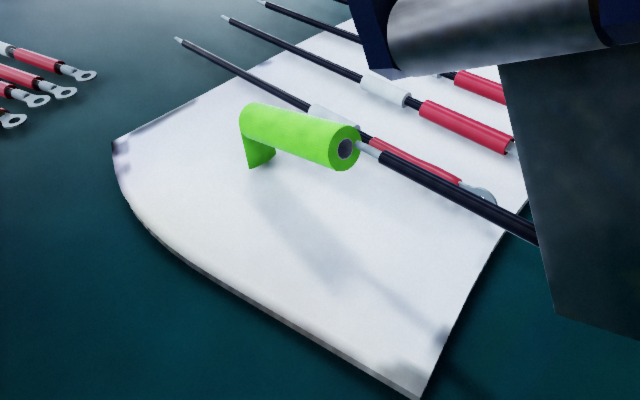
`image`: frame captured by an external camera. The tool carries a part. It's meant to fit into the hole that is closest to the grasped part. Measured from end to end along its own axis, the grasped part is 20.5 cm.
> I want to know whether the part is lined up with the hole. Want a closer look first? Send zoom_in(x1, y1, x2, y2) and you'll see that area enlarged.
zoom_in(330, 100, 430, 200)
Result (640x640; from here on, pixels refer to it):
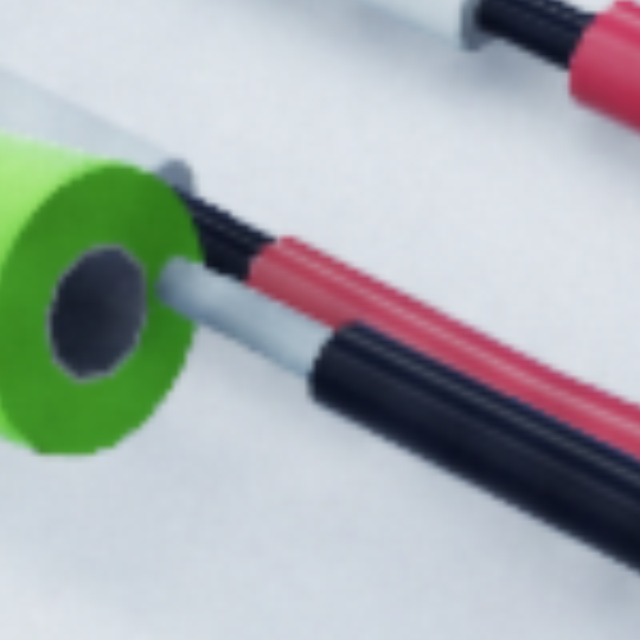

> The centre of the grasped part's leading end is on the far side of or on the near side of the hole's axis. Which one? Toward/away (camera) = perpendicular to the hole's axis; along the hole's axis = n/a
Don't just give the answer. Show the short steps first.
Leading end at (173, 280), hole at (98, 313)
Gap along the axis ≈ 0.5 mm
Pushed straight in, it lands at (165, 277)
Its miss has a component of 53.3 px to the far side
Scale that way ≈ 15.13 px/mm
Offset = 53.3 / 15.13 = 3.5 mm
So: far side

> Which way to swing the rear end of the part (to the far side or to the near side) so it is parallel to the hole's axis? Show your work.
If it were straight, the part would be seen about 48° from end-on
It's seen about 54° from end-on
Its rear end leans 54 - 48 = 6° to the far side, so its leading end points to the near side
So: near side

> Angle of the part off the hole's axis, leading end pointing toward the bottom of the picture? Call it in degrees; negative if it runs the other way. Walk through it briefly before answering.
Leading end at (173, 280)
20 mm back along its center line: (524, 459)
If it were straight, that would be at (526, 383)
The difference has a component of 73.7 px toward the bottom of the picture
At about 24.86 px/mm, that's 73.7 / 24.86 = 3.0 mm
Its rear end leans asin(3.0 / 20) = 9° that way, so its leading end points toward the top of the picture
So: -9

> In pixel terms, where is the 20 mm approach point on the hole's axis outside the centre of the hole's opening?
(447, 422)

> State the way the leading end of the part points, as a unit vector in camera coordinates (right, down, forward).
[-0.67, -0.45, 0.59]

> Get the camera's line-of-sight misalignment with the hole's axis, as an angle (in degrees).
46

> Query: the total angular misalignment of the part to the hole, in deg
10
